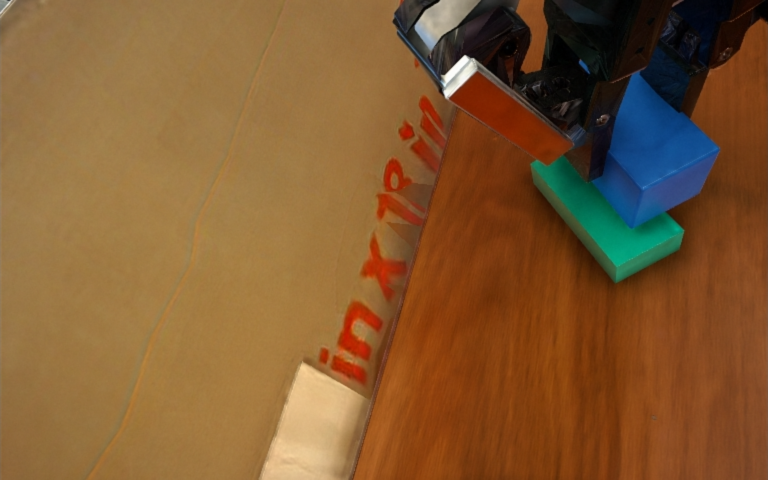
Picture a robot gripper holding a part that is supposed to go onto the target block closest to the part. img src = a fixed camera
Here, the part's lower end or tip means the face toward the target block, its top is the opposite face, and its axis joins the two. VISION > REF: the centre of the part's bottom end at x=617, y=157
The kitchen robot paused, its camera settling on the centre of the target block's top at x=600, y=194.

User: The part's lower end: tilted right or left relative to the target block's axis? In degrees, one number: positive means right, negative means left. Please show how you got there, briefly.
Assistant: Lower end at x=617, y=157
20 mm back along its center line: x=623, y=127
If it were straight, that would be at x=619, y=123
The difference has a component of 4.0 px right
At about 2.95 px/mm, that's 4.0 / 2.95 = 1.4 mm
Its top leans asin(1.4 / 20) = 4° that way, so its lower end points left
Answer: -4

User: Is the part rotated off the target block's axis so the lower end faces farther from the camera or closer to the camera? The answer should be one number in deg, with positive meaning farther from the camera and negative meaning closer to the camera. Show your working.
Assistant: If it were straight, the part would be seen about 38° from end-on
It's seen about 34° from end-on
Its top leans 38 - 34 = 4° closer to the camera, so its lower end points farther from the camera
Answer: 4

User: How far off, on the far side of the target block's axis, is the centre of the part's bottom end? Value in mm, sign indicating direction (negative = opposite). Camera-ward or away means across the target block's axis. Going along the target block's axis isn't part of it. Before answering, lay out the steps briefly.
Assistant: Lower end at x=617, y=157, target block at x=600, y=194
Gap along the axis ≈ 5.2 mm
Pushed straight on, it lands at x=616, y=165
Its miss has a component of 28.9 px farther from the camera
Scale that way ≈ 2.0 px/mm
Offset = 28.9 / 2.0 = 14.4 mm
Answer: 14.4

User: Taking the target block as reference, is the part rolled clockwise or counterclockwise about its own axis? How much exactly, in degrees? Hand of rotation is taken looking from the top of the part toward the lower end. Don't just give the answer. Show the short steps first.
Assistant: Across its lower end, its midline runs from x=584, y=174 to x=649, y=140
Matched to the target block, that would run from x=585, y=174 to x=649, y=139
So it's rolled about 1° clockwise
Answer: clockwise, 1 deg
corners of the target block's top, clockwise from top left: x=529, y=163, x=587, y=131, x=685, y=230, x=616, y=267
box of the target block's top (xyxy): [529, 131, 685, 267]
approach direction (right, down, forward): [0.32, 0.50, 0.81]
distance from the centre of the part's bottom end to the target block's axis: 15.4 mm
